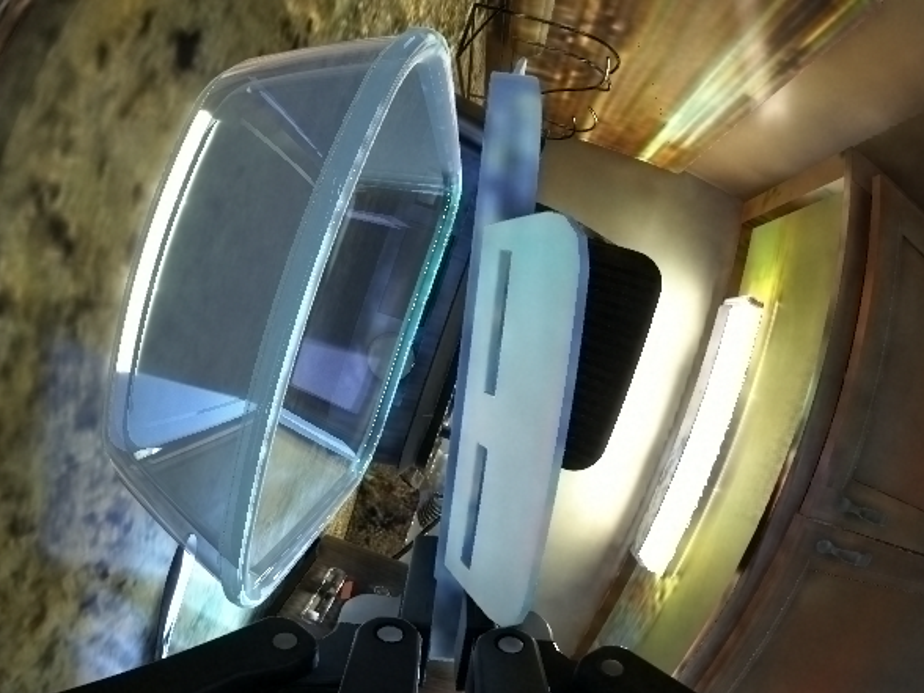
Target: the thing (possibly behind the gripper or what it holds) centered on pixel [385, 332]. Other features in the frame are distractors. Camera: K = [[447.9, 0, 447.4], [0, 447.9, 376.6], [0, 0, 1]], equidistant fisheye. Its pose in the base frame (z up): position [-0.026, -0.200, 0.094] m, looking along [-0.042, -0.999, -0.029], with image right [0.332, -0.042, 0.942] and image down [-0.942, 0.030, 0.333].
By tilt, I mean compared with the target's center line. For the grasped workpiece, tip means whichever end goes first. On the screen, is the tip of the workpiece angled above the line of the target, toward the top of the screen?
No
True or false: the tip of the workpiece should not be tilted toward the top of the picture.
False
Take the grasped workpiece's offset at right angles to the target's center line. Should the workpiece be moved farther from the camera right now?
No
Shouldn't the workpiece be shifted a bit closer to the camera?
Yes
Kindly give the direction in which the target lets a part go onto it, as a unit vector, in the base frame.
[0.00, 0.00, -1.00]
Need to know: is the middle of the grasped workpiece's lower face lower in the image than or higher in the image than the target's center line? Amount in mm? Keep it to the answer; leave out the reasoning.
Lower, 0.5 mm
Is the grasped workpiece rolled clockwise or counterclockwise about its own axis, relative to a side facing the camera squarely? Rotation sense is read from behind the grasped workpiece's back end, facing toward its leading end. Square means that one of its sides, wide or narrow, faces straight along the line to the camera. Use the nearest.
Counterclockwise
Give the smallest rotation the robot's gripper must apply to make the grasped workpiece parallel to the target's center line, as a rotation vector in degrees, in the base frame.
[0, -13, 0]
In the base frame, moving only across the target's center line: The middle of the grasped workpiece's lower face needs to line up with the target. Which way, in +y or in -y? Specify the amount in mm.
Unclear from this view: probably between 9.0 mm +y and 22.0 mm +y. A closer look or another angle would help.
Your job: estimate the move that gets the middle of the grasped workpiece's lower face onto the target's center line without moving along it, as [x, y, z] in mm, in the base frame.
[0.4, 16.0, 0.0]
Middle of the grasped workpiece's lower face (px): (462,361)
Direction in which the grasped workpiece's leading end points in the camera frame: [-0.99, -0.12, 0.04]
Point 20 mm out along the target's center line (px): (438,351)
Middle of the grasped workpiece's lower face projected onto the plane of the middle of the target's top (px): (392,336)
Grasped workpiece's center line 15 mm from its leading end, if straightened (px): (498,374)
